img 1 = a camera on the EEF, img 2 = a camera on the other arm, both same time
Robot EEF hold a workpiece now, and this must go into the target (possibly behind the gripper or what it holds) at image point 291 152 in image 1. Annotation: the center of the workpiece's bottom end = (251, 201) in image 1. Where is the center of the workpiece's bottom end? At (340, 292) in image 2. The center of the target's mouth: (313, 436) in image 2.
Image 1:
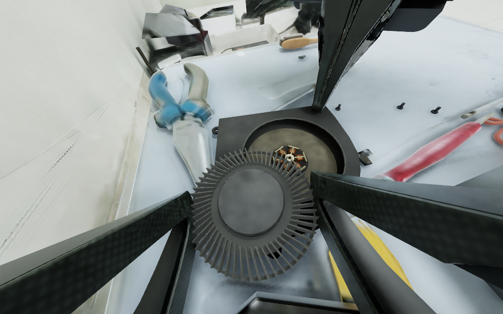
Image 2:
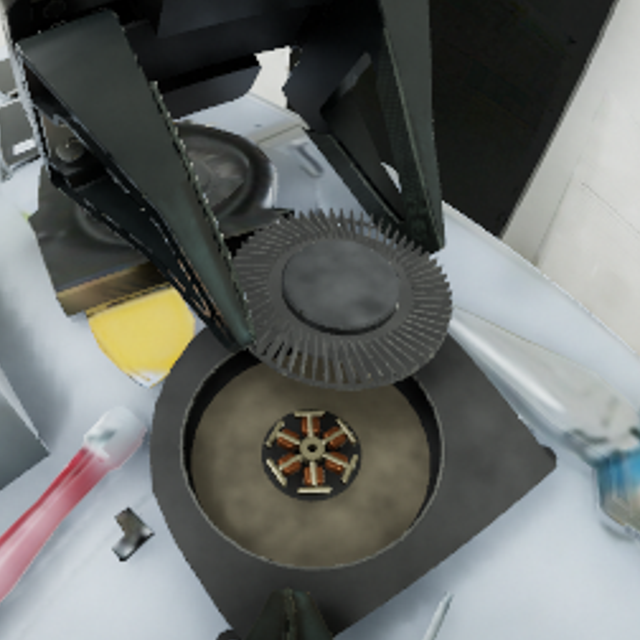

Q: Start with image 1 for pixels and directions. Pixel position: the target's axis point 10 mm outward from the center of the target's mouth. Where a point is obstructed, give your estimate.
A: (293, 141)

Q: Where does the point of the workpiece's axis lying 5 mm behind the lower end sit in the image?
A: (250, 197)

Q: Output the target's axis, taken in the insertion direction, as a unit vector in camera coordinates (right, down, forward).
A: [0.08, 0.55, 0.83]

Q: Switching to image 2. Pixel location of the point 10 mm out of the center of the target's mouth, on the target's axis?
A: (315, 416)

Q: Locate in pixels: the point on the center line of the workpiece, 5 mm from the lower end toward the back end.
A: (342, 280)

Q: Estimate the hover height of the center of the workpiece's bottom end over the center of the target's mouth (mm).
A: 5.5 mm

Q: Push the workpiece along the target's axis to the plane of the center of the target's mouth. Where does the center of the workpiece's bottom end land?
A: (338, 306)

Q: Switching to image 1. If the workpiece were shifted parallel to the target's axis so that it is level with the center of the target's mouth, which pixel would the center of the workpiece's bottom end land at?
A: (252, 204)

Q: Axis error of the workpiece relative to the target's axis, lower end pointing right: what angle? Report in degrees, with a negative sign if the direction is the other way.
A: 1

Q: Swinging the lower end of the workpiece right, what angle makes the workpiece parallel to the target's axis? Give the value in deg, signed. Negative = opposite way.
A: -1

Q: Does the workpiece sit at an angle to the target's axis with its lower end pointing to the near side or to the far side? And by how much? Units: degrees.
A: near side, 1 degree

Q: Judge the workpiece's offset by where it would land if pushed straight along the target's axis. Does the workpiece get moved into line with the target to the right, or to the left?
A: right

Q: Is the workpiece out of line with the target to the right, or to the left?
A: left

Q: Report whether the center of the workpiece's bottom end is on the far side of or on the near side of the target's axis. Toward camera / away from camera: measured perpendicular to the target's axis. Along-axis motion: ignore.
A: near side

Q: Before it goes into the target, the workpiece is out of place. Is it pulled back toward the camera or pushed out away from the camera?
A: Pulled back
